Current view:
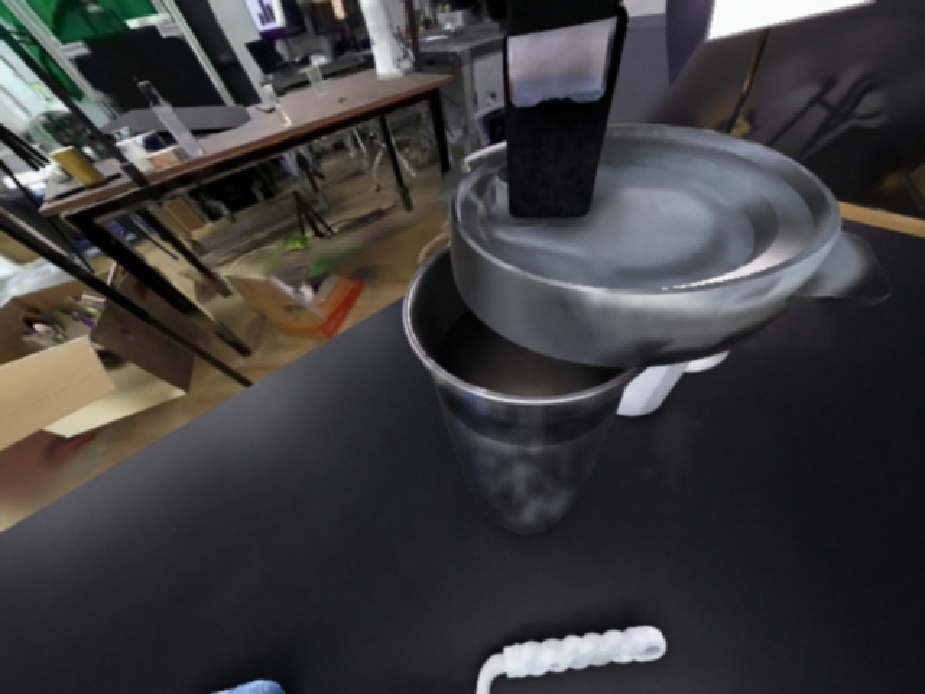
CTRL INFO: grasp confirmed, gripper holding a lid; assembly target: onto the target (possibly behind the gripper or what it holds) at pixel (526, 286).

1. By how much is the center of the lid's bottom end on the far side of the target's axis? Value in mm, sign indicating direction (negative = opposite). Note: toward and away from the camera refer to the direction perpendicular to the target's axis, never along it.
16
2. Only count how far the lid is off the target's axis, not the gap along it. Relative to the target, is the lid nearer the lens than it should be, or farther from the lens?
Farther
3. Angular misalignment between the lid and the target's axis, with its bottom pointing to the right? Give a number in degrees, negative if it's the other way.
0
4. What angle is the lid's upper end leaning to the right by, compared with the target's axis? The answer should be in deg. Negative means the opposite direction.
0
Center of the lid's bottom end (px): [596, 248]
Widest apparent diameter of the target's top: 274 px
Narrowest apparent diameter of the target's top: 183 px
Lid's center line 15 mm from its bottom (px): [608, 201]
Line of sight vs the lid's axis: 56 degrees
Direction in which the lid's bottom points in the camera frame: [0.14, 0.60, 0.79]
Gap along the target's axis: 4 mm
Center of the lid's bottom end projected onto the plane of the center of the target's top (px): [593, 259]
